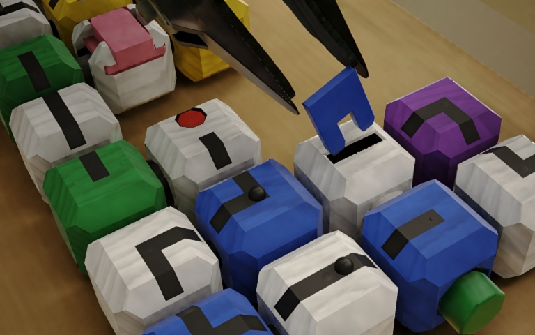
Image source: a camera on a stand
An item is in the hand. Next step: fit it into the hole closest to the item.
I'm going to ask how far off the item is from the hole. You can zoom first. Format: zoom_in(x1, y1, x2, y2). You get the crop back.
zoom_in(270, 60, 430, 220)
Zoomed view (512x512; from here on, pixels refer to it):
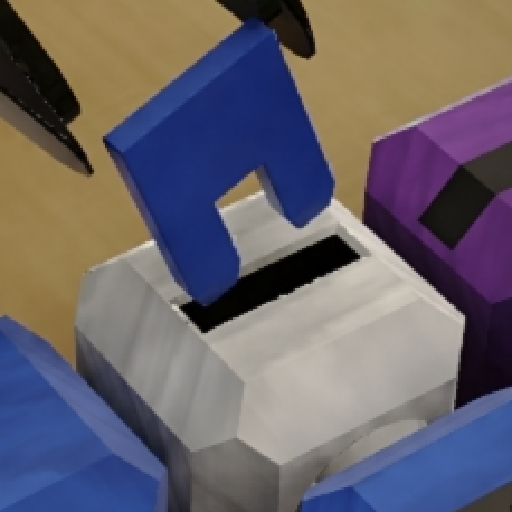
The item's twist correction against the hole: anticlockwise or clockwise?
The twist correction is clockwise.
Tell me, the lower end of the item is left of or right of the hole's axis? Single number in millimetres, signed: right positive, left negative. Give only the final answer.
-1
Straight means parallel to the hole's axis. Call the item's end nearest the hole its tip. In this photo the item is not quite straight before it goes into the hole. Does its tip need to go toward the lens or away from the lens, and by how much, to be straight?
Toward the lens, 9°
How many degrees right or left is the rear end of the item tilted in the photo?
18° left.
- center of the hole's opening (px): (271, 277)
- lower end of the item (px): (265, 253)
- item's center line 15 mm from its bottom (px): (214, 141)
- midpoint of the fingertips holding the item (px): (212, 129)
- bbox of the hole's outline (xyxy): [182, 232, 360, 327]
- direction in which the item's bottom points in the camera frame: [0.36, 0.58, 0.73]
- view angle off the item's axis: 42°
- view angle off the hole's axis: 46°
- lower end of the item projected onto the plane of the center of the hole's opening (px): (264, 280)
